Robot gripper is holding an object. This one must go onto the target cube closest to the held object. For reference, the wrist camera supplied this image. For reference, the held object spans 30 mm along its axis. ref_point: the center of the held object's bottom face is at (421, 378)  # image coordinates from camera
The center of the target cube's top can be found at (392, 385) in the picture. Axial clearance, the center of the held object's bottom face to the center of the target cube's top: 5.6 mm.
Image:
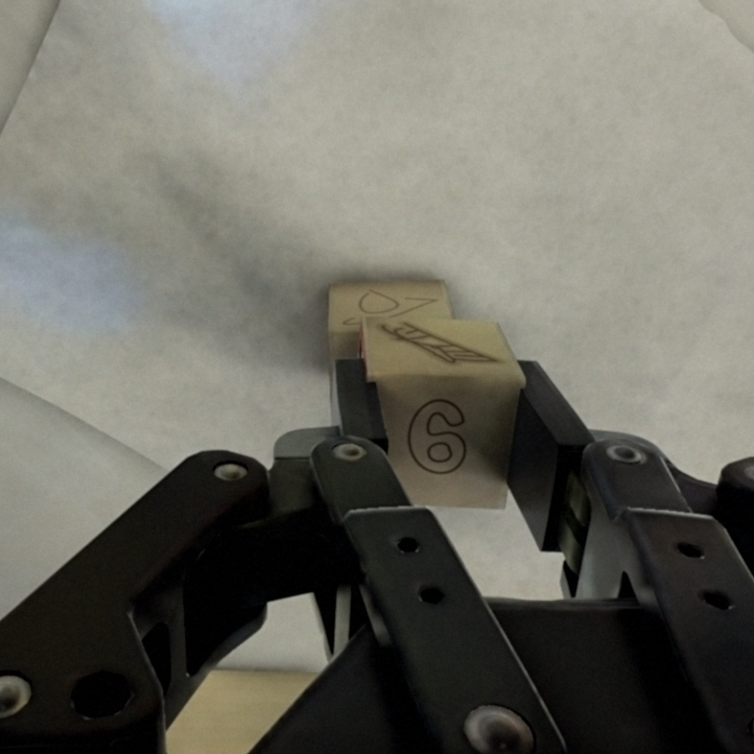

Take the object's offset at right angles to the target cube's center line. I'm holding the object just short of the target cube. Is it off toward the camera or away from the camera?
It's off toward the camera.
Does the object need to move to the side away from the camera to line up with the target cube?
Yes
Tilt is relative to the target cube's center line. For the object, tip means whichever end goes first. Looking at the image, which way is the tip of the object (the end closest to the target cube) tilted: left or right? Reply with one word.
left
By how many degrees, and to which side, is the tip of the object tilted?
2° to the left
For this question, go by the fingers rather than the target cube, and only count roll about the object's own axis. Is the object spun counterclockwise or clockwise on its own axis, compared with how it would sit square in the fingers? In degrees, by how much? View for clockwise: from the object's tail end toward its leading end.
clockwise, 1°
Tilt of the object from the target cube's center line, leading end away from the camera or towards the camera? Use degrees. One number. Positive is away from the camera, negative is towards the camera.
3
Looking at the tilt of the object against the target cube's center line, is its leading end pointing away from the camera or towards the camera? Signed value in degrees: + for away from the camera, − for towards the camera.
3
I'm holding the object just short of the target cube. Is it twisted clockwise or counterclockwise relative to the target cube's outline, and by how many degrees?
Clockwise, 5 degrees.
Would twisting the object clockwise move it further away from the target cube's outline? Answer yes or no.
Yes
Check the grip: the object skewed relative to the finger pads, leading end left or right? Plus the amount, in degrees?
right, 3°
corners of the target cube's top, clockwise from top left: (327, 331), (458, 327), (453, 437), (331, 439)
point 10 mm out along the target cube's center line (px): (394, 407)
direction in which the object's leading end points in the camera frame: [0.06, -0.42, 0.91]
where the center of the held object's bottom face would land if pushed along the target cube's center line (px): (419, 366)
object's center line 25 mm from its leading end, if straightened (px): (432, 439)
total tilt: 4°
